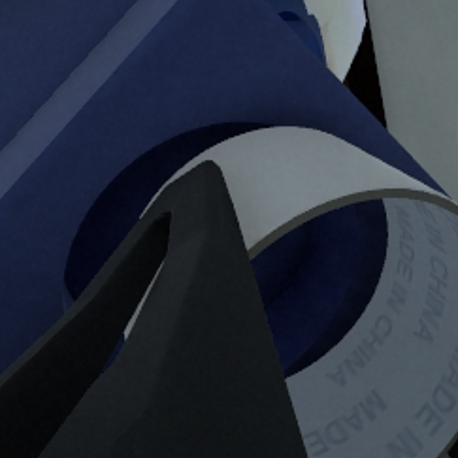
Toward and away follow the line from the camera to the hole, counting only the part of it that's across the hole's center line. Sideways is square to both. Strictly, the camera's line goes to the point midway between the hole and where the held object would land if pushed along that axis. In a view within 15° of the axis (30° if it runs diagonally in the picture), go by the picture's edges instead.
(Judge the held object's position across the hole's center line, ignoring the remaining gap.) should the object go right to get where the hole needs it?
no
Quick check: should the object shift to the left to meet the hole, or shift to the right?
It should shift to the left.
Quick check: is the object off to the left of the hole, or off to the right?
It's off to the right.
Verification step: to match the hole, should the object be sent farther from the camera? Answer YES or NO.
NO
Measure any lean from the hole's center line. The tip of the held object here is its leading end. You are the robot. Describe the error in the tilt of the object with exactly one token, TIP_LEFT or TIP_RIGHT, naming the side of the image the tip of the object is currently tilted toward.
TIP_RIGHT
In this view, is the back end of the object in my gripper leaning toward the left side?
Yes
